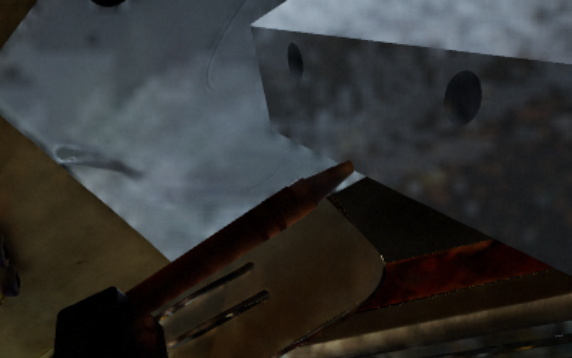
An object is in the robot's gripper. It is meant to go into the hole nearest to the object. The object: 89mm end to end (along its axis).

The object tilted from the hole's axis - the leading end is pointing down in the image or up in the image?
up

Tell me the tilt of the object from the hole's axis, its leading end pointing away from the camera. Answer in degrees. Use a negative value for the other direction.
-11

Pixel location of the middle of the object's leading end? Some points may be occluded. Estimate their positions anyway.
(351, 165)

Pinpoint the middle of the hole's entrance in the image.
(461, 99)

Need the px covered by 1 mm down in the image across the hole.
4.4

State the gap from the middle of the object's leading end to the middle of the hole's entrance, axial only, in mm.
28.6

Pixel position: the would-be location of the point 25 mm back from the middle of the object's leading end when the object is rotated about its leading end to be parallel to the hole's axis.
(259, 221)

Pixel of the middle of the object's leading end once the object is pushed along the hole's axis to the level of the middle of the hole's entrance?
(463, 98)
